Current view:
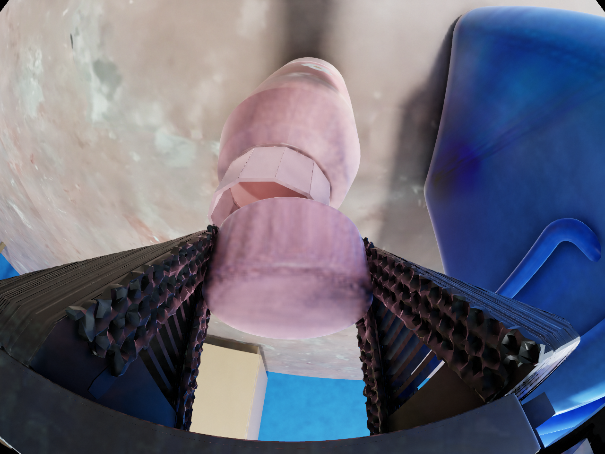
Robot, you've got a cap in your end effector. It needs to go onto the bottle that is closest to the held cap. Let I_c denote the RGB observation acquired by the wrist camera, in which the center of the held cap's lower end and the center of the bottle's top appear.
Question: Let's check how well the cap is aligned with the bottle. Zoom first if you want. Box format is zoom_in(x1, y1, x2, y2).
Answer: zoom_in(110, 110, 420, 420)
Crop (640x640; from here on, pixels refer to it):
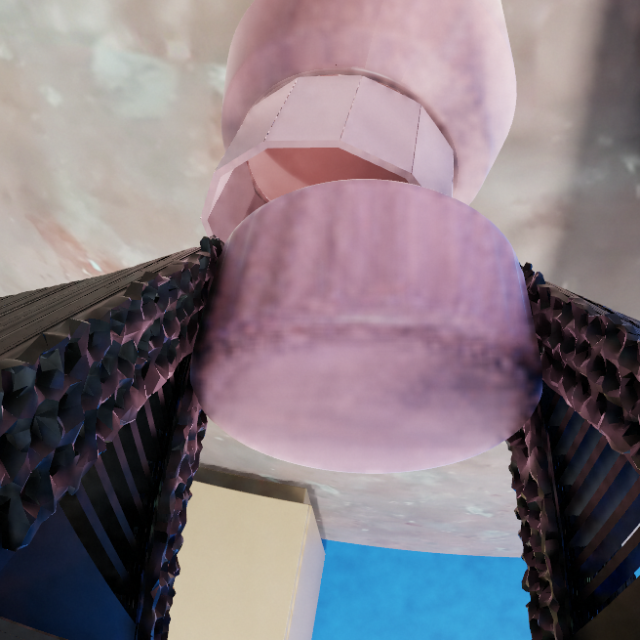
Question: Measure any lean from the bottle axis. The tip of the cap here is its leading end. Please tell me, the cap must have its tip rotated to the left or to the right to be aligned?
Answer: To the right.
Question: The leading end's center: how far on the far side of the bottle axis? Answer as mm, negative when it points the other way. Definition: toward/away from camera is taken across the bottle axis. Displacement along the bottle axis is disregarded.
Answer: 1
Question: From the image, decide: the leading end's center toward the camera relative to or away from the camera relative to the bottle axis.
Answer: away
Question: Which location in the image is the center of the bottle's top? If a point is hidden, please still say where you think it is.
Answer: (322, 245)
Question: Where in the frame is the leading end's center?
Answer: (369, 288)
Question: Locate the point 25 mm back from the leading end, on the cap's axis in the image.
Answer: (365, 417)
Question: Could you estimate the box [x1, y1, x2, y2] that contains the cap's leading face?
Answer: [223, 172, 515, 364]
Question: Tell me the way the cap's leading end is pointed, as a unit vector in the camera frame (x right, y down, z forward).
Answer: [-0.01, -0.72, 0.70]
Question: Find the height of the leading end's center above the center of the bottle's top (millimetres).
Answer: 6 mm
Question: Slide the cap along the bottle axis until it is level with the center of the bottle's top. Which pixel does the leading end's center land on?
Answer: (374, 262)
